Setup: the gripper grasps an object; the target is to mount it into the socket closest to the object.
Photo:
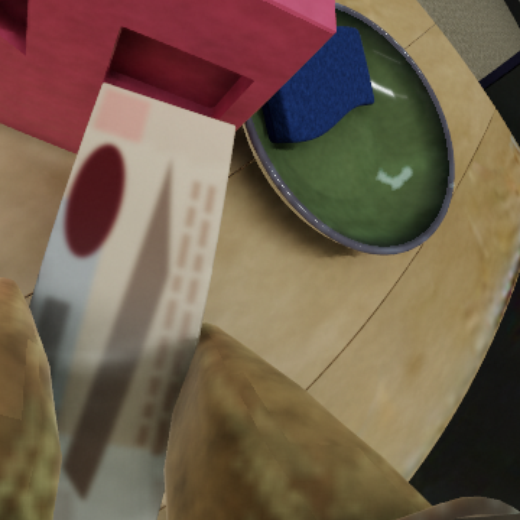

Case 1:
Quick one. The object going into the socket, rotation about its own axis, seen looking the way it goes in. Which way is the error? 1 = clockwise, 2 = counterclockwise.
2
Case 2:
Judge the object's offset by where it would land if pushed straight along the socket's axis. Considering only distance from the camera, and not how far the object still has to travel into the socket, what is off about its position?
It is too far from the camera
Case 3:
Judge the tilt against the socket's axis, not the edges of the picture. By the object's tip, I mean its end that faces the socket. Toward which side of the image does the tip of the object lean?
Left
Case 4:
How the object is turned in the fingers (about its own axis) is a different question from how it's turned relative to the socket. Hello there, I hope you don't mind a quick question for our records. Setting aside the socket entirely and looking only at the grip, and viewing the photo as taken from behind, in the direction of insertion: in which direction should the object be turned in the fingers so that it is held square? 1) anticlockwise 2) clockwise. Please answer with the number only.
2
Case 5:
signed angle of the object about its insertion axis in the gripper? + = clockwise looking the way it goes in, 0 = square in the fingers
-2°
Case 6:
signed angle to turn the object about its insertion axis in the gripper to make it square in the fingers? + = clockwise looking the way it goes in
+2°
